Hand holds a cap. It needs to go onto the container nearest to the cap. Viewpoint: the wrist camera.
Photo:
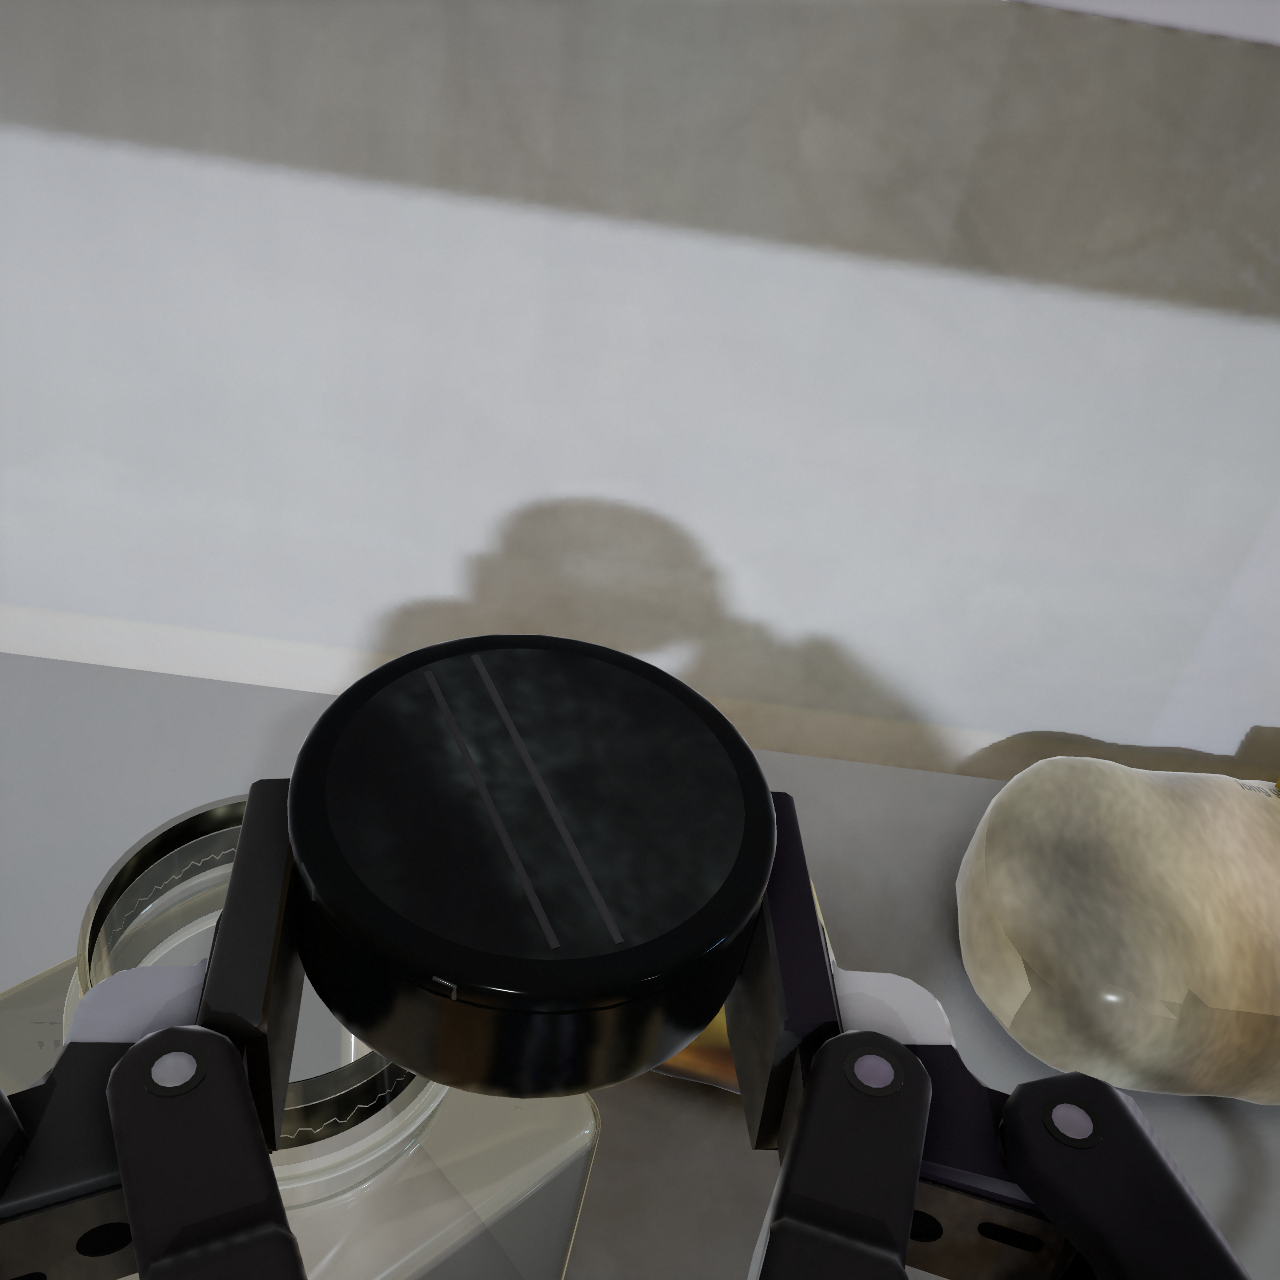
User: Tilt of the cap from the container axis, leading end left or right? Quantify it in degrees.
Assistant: 0°
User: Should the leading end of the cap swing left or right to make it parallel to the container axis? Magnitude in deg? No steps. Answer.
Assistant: 0°
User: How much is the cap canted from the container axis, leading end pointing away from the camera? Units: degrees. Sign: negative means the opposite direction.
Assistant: -1
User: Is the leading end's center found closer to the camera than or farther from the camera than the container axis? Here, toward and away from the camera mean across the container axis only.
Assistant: closer
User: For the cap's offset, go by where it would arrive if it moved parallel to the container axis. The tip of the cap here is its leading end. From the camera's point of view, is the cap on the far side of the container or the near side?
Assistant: The near side
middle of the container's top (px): [272, 928]
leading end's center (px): [523, 897]
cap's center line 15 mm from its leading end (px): [535, 813]
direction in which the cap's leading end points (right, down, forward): [-0.15, 0.75, 0.64]
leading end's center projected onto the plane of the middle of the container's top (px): [509, 995]
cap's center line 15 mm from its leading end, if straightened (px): [534, 816]
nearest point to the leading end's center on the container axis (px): [267, 826]
